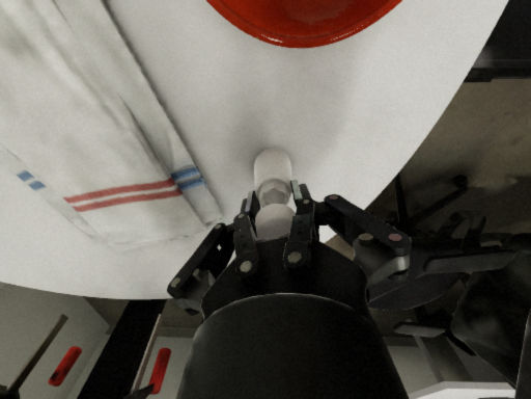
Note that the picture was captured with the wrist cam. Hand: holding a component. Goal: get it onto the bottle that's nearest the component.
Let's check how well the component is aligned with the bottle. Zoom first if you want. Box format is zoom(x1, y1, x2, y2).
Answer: zoom(230, 150, 340, 260)
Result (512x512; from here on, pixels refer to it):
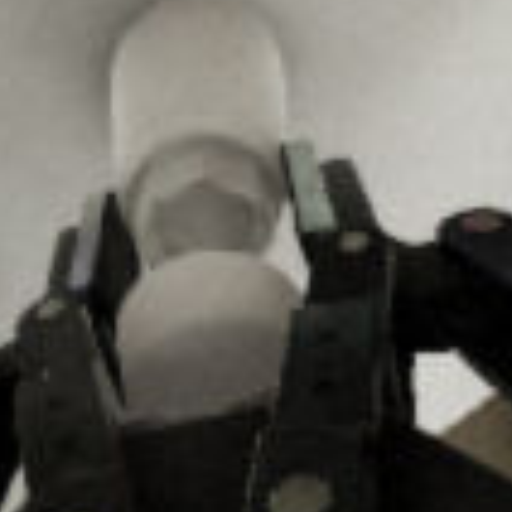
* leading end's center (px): (213,333)
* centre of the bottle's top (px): (205,238)
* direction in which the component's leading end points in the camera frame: [0.00, -0.55, 0.83]
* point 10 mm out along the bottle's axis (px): (208,270)
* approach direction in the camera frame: [-0.01, -0.60, 0.80]
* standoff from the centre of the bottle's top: 29.3 mm
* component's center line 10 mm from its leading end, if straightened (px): (216,377)
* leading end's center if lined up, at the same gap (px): (213,342)
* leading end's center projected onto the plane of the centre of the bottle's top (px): (205,229)
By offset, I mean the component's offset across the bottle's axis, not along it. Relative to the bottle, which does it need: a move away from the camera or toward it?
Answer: away
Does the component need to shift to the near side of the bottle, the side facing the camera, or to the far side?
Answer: far
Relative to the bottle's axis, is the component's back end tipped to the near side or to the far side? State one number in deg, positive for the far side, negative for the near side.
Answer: -3
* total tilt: 3°
